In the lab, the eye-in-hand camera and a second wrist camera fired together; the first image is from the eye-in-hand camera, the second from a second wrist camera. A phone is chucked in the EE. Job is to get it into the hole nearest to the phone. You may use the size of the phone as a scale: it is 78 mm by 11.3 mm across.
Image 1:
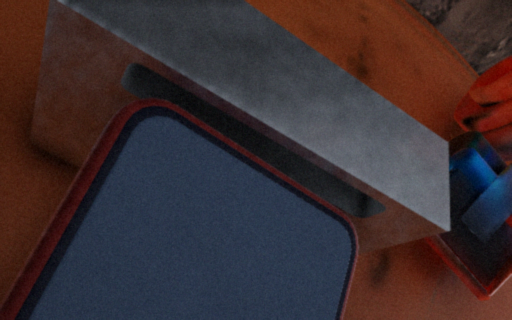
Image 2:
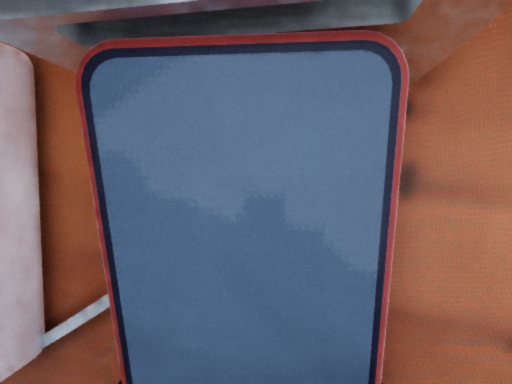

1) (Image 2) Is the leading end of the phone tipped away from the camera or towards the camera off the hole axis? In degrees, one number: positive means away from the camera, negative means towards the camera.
-10
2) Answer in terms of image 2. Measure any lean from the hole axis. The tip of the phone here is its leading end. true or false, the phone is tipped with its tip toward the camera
true
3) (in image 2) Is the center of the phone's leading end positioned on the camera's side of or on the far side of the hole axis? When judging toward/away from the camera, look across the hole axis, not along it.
far side
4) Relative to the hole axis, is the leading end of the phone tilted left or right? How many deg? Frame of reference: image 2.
2° left
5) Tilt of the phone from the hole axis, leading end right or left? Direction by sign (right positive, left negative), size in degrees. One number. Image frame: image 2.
-2
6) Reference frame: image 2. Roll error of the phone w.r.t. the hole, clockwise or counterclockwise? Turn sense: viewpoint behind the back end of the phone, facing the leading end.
clockwise
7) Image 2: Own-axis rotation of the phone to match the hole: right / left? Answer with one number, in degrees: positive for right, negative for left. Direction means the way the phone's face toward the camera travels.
-7
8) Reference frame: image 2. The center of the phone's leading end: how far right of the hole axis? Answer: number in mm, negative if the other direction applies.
3
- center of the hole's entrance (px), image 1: [265, 152]
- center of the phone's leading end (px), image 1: [260, 165]
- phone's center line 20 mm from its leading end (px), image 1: [234, 233]
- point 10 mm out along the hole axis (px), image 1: [255, 184]
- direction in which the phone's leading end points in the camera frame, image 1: [0.33, -0.85, 0.40]
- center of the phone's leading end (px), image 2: [238, 37]
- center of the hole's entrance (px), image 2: [225, 24]
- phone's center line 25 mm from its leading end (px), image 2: [241, 144]
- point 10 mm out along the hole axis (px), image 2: [225, 70]
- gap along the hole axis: 1 mm
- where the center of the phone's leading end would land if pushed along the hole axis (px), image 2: [238, 33]
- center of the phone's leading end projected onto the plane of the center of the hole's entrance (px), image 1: [260, 162]
